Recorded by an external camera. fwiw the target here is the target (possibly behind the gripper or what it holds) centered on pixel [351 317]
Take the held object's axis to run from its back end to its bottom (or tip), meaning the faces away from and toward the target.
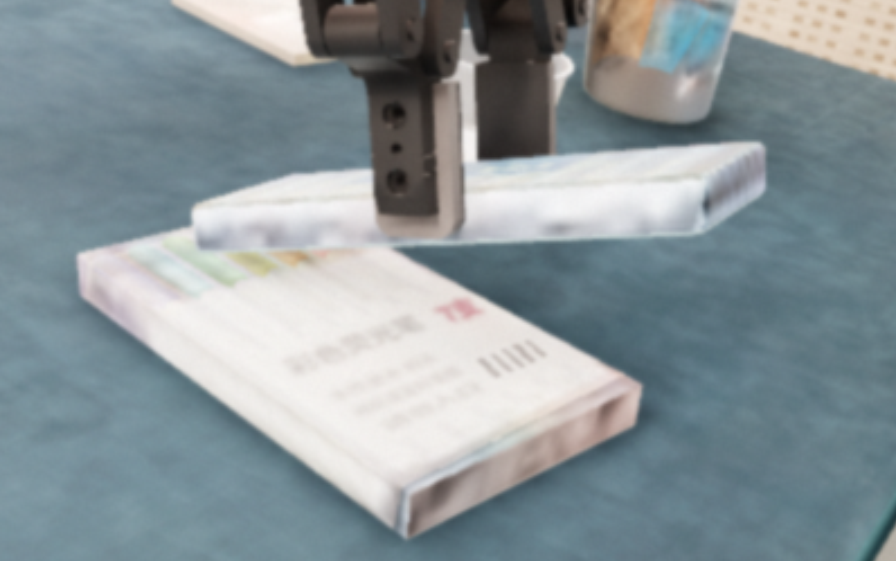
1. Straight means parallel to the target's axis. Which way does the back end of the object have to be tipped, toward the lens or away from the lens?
Toward the lens

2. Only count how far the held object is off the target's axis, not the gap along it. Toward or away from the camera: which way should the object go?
Toward the camera

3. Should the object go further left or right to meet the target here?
left

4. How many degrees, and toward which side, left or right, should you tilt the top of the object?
18 degrees, right

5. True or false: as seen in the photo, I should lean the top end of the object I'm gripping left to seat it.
False
